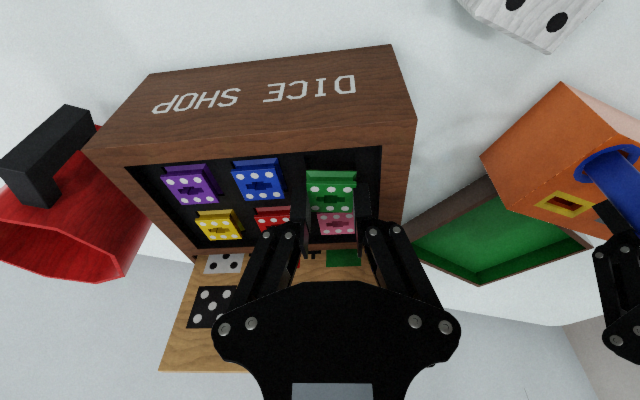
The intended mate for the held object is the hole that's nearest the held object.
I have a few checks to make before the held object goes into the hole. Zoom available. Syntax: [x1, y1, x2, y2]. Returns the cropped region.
[290, 120, 390, 220]
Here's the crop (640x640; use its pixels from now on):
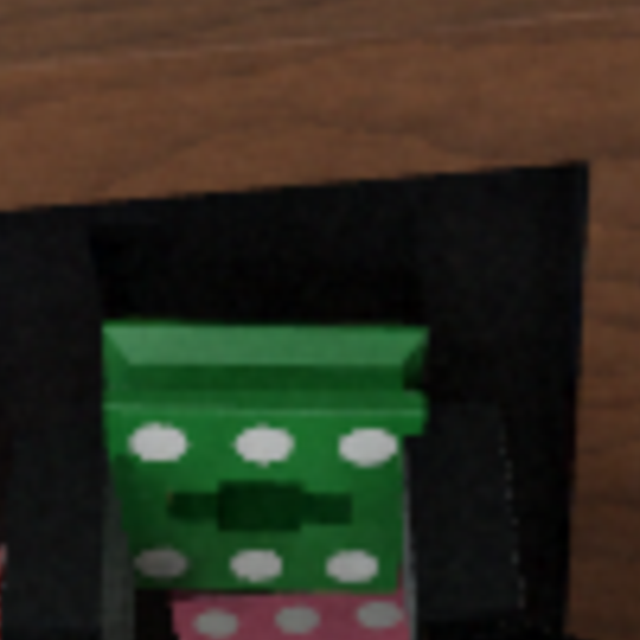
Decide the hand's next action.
Swing the held object's back end 4° toward the camera, pivoting on its leading end. Roll it 8° counterclockwise, as seen from its back end. Then slide it straight in.
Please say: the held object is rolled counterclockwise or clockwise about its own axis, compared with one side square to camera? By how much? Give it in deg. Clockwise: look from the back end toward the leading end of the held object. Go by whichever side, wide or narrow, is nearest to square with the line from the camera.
Clockwise, 2°
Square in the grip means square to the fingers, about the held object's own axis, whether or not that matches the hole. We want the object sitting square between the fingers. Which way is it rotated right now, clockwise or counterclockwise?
Right now it's rotated clockwise, by 6°.
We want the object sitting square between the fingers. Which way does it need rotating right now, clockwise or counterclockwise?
It needs rotating counterclockwise, by 6°.
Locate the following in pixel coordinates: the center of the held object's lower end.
(259, 406)
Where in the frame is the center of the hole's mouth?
(265, 333)
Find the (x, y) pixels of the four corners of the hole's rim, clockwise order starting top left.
(83, 226), (418, 198), (427, 429), (134, 448)
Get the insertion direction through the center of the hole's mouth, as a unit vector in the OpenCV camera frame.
[0.03, -0.76, 0.65]
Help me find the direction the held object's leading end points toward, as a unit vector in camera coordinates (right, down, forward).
[0.02, -0.80, 0.60]
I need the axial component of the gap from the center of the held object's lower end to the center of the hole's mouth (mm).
9.1 mm
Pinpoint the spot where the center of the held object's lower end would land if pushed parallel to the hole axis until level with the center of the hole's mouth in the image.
(259, 333)
